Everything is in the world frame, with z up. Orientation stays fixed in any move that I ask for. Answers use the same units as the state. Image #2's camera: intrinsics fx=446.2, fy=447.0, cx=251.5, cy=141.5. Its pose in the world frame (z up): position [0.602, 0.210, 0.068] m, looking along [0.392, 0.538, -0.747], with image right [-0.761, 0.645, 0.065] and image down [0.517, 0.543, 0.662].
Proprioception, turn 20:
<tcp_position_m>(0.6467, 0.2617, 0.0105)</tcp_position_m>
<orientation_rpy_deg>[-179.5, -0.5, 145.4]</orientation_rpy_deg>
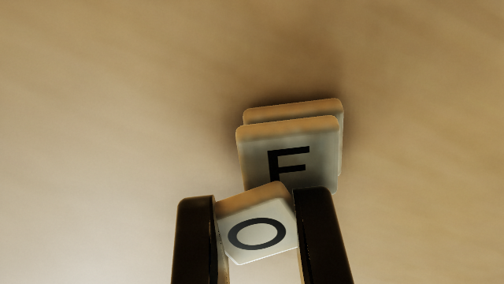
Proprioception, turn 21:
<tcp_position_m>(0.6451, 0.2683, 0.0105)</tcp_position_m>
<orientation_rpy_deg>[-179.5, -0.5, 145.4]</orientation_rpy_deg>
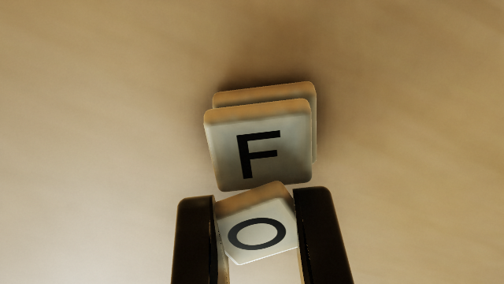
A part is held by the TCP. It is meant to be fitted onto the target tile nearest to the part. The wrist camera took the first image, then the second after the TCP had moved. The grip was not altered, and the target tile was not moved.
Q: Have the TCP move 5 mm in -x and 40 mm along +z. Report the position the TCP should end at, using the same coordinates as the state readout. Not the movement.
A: (0.6401, 0.2683, 0.0505)
